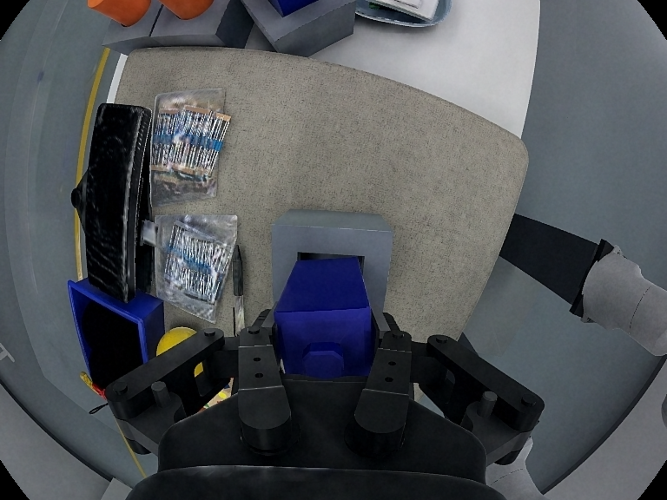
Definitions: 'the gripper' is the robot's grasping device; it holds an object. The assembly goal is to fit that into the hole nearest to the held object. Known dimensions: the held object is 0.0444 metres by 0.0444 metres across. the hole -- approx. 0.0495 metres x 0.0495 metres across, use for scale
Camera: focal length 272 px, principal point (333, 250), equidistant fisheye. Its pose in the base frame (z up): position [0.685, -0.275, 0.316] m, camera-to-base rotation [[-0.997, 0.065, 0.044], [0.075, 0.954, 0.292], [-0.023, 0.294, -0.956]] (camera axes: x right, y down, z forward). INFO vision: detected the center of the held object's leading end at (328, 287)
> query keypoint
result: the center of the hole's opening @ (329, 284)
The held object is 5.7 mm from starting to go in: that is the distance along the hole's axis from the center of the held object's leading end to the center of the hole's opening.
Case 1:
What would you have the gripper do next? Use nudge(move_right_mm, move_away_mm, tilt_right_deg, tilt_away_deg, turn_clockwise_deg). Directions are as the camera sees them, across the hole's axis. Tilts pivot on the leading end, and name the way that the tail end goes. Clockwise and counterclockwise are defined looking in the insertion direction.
nudge(0.1, 0.6, -1, 2, 7)

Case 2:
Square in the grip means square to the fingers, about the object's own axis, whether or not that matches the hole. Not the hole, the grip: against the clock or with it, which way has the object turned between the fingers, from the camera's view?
against

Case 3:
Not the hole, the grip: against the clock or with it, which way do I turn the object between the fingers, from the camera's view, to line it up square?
with

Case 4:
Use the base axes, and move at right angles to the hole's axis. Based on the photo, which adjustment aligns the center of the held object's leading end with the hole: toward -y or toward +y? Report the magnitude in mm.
+y, 0.6 mm

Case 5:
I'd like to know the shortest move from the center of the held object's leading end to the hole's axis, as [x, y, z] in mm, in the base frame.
[0.0, 0.6, 0.0]

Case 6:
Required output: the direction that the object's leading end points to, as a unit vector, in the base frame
[0.02, 0.03, -1.00]
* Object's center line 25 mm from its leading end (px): (327, 302)
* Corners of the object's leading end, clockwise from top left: (295, 260), (357, 256), (359, 311), (302, 314)
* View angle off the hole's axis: 25 degrees
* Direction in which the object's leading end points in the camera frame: [0.01, -0.26, 0.96]
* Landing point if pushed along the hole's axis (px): (329, 284)
